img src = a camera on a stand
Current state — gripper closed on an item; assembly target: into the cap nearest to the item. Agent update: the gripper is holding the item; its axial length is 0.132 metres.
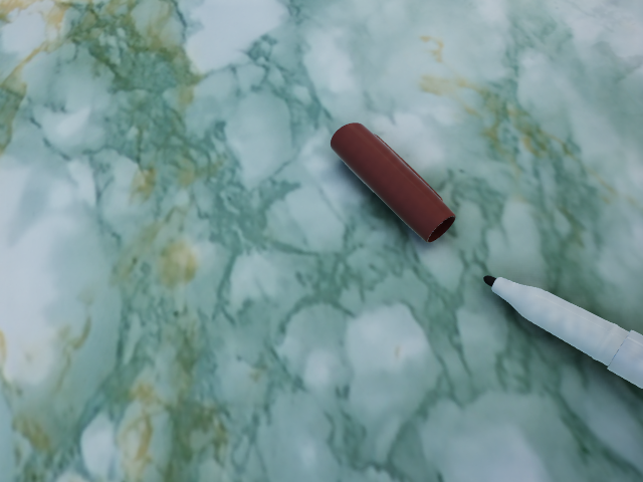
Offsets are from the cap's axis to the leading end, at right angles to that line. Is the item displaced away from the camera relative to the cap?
Yes

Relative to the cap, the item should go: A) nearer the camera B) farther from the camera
A

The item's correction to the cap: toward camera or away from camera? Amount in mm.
Toward camera, 2.6 mm.

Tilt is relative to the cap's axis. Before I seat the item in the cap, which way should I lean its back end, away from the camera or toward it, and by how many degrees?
Away from the camera, by 9 degrees.

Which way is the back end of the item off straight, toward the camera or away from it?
Toward the camera, by 9°.

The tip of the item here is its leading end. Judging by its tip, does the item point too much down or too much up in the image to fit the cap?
down

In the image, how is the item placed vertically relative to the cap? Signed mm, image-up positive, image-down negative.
-1.2 mm
